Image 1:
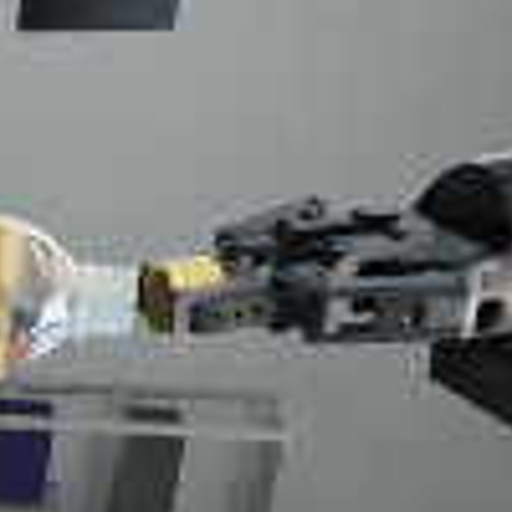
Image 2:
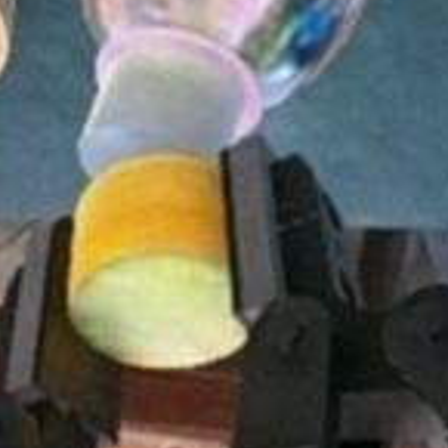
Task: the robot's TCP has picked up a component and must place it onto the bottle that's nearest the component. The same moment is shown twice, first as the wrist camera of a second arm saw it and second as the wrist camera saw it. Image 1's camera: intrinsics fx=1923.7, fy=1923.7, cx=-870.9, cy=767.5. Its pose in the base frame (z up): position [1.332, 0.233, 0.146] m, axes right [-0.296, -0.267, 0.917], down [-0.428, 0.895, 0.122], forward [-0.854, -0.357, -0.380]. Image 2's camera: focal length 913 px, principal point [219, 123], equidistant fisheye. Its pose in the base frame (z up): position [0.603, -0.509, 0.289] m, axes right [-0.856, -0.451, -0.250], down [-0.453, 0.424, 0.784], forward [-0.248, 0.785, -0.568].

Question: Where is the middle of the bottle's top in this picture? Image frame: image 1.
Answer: [133, 302]
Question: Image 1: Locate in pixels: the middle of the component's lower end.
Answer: [158, 300]
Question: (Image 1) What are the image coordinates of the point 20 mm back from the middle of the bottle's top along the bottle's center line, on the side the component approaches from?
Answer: [184, 303]
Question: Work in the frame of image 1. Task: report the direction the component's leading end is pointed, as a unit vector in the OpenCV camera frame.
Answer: [-0.98, 0.14, 0.11]
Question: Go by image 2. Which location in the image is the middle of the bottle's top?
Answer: [146, 172]
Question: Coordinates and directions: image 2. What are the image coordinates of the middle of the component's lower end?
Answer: [167, 221]
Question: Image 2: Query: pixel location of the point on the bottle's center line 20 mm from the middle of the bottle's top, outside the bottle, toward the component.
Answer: [113, 266]
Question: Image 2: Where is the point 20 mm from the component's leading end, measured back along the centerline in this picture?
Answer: [167, 311]
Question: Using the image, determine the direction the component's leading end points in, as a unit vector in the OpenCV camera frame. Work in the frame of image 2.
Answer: [-0.04, -0.64, 0.76]
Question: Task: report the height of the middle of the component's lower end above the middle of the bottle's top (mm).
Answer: 10 mm
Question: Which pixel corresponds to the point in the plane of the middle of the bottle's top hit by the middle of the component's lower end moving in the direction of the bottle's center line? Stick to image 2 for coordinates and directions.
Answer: [183, 173]
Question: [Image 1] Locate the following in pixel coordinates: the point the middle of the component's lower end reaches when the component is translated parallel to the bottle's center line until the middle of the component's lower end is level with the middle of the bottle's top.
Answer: [132, 299]
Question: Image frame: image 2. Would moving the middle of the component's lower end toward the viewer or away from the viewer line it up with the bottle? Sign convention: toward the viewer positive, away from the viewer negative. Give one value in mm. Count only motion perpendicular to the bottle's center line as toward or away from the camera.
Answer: -4
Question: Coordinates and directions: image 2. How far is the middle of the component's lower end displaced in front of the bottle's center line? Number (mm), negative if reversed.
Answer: 4
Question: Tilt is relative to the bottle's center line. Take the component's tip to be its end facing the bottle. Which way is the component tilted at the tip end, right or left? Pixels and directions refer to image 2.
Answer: Left
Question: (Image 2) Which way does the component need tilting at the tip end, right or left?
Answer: Right
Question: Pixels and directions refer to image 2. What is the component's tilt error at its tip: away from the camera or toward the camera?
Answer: The tip is off by 18° away from the camera.
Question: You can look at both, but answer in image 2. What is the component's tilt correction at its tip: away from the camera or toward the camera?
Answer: The tip needs 18° toward the camera.
